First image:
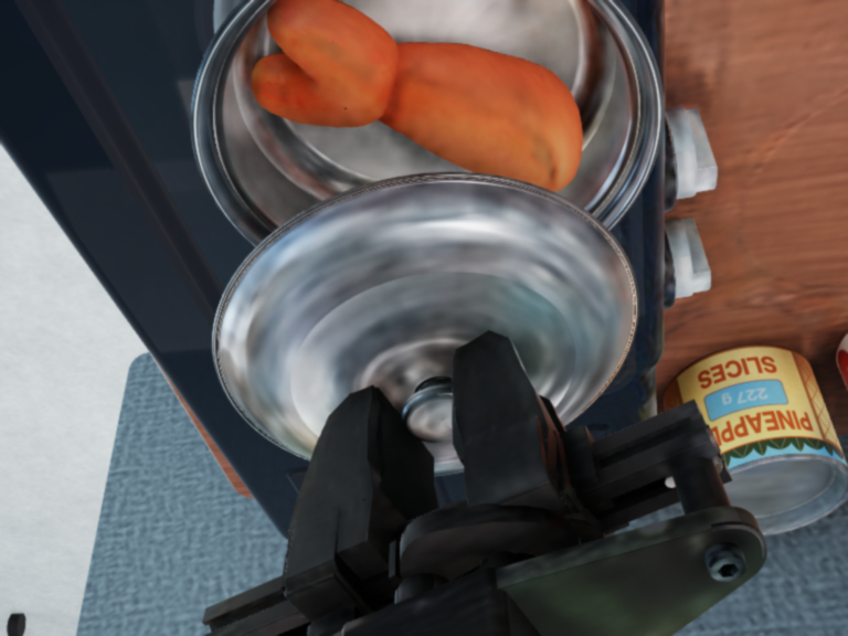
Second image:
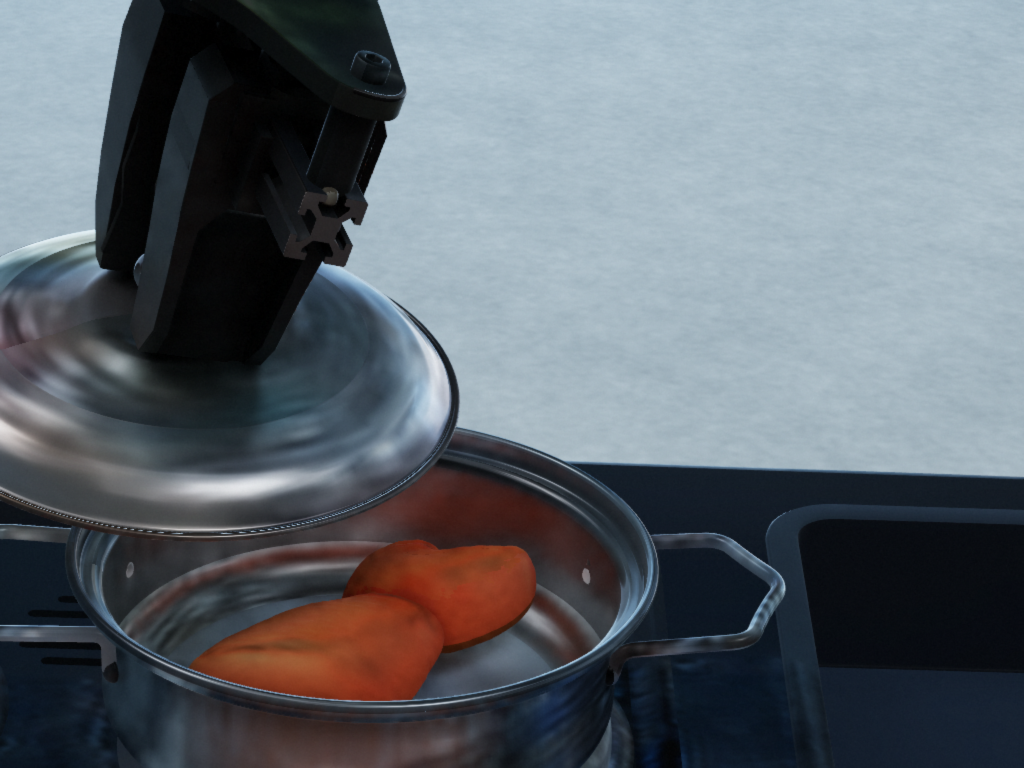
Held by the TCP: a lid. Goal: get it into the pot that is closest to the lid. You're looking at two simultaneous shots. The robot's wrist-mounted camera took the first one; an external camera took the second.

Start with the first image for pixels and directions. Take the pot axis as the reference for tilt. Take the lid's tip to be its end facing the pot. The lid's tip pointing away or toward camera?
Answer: away

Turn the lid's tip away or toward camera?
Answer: toward

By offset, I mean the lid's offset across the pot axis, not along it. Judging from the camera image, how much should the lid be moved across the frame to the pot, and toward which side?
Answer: 2.4 mm toward the right

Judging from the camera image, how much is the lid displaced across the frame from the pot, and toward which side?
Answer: 2.4 mm toward the left

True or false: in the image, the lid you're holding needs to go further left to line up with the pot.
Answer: False

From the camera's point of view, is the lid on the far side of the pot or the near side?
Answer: The far side

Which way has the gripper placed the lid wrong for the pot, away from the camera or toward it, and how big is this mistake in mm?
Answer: Away from the camera, 32.8 mm.

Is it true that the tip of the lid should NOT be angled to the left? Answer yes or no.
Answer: yes

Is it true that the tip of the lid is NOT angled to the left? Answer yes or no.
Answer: no
